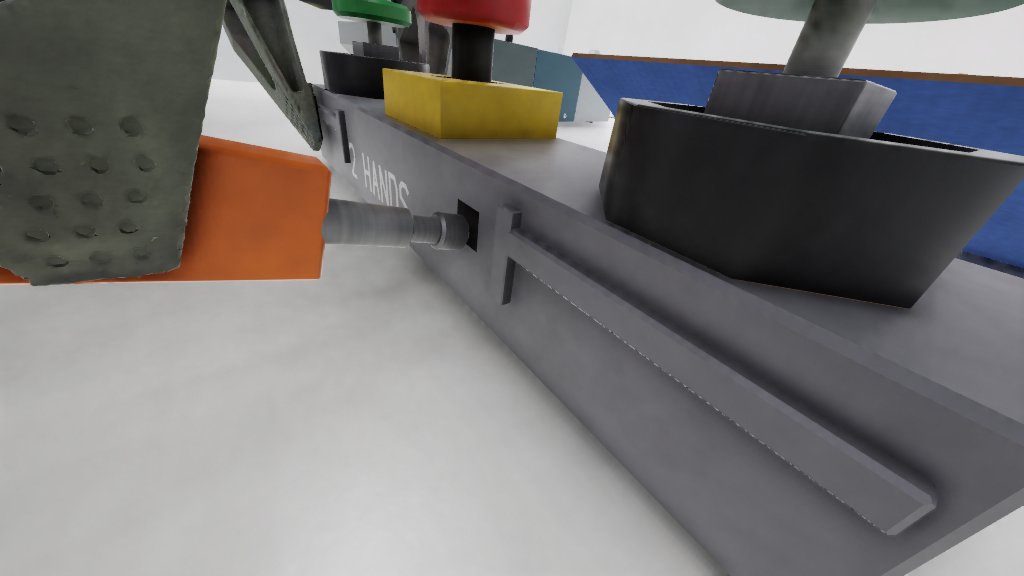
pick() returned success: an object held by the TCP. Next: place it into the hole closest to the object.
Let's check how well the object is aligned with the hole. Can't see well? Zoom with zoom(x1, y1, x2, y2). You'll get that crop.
zoom(320, 140, 510, 330)
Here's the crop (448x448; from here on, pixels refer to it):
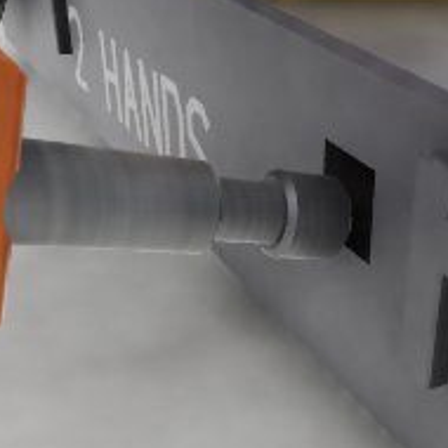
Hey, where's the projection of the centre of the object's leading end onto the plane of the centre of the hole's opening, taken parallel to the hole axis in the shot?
(344, 216)
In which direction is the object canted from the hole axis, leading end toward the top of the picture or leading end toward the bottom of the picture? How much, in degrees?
Down, 12 degrees
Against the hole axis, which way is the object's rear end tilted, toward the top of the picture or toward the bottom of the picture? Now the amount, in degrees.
Up, 12 degrees
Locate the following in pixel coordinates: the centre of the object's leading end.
(331, 218)
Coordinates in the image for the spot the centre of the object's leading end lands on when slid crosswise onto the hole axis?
(334, 203)
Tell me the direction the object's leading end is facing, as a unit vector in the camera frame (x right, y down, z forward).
[0.75, -0.03, 0.66]
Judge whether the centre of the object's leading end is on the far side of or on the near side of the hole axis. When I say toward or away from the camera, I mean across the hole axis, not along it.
Far side
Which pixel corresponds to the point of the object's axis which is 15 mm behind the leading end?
(182, 205)
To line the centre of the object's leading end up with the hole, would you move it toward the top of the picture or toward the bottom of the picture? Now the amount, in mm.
Up, 1.4 mm
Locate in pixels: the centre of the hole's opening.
(347, 201)
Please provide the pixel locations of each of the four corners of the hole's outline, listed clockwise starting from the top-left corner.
(324, 137), (375, 170), (370, 265), (322, 227)
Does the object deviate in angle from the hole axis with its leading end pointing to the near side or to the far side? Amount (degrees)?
Far side, 7 degrees
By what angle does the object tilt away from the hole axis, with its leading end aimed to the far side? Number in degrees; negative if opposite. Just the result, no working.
7
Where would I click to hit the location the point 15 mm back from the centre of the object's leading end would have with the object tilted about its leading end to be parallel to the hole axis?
(179, 244)
